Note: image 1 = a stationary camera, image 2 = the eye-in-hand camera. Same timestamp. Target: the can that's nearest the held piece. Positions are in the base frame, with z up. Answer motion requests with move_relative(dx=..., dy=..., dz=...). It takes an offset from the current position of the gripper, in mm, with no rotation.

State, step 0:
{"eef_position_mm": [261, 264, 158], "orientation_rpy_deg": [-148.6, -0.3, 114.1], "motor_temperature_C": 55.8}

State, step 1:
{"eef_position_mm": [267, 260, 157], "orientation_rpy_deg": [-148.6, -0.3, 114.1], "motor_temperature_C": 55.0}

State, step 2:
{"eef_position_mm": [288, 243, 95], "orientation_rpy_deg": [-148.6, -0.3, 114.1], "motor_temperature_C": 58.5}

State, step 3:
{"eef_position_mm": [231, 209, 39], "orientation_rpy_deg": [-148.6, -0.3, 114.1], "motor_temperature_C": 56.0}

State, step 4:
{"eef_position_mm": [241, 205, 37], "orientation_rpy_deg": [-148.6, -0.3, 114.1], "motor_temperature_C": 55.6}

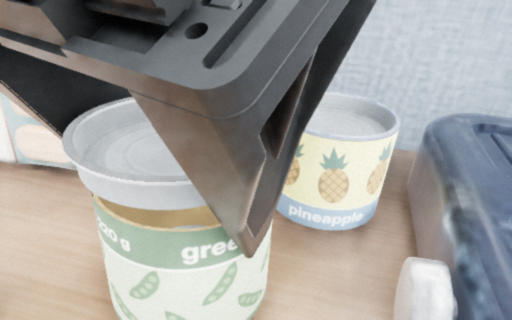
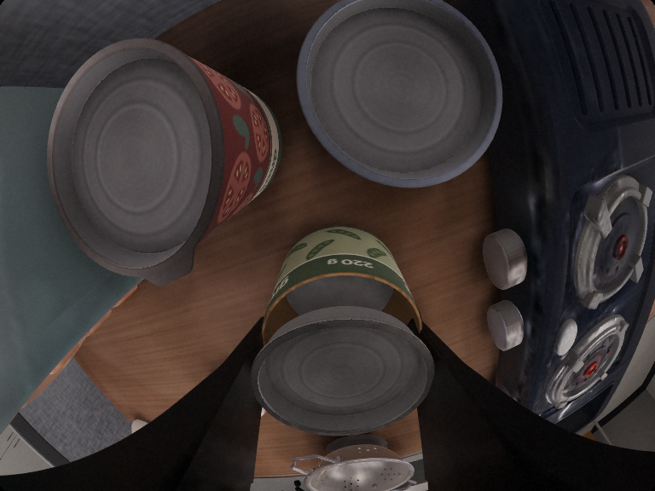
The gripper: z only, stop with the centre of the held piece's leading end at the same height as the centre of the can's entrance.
move_relative(dx=0, dy=0, dz=-8)
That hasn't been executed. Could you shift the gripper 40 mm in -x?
move_relative(dx=-40, dy=0, dz=0)
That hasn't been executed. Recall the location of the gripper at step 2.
[288, 243, 95]
